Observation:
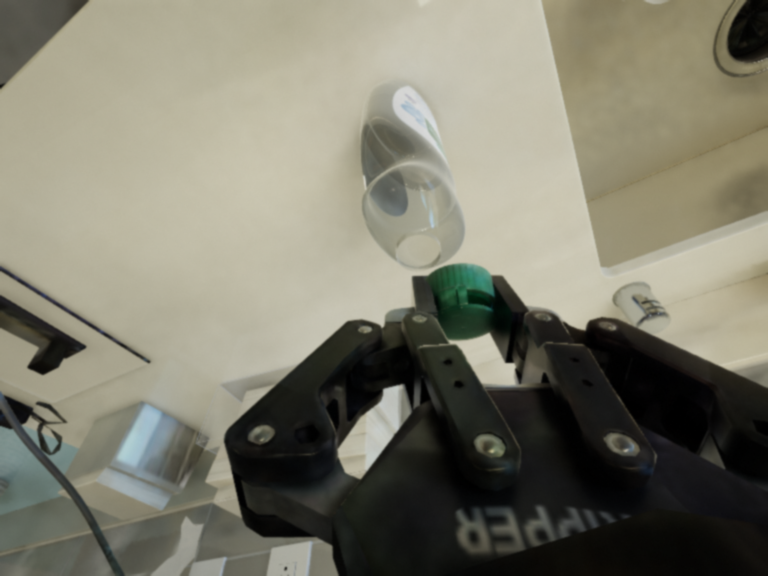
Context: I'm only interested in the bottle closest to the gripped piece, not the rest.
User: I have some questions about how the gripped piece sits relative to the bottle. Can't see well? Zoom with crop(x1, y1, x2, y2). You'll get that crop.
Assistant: crop(320, 130, 540, 350)
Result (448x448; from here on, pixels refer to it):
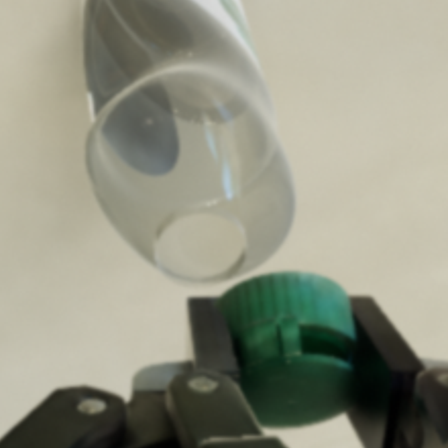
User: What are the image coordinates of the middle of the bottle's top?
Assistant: (199, 242)
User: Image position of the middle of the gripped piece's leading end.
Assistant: (278, 313)
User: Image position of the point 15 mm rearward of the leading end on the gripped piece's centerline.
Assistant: (287, 373)
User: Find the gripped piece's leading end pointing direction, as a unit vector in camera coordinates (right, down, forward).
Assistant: [-0.01, -0.83, 0.56]
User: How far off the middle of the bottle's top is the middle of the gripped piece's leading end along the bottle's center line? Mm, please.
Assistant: 36.1 mm
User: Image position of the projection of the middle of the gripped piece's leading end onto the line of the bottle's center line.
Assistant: (211, 338)
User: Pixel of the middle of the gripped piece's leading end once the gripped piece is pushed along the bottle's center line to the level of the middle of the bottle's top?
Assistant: (257, 218)
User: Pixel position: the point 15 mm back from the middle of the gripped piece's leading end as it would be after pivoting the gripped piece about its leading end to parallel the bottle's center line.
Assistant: (289, 362)
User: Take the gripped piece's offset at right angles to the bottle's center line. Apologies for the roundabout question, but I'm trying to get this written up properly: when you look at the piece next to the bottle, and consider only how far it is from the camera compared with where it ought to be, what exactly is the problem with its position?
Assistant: It's too close to the camera
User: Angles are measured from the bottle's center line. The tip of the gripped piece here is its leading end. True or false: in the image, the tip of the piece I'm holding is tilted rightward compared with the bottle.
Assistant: True
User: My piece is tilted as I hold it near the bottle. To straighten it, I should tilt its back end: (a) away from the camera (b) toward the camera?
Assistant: b
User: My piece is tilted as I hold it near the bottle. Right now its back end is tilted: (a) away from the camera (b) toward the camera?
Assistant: a
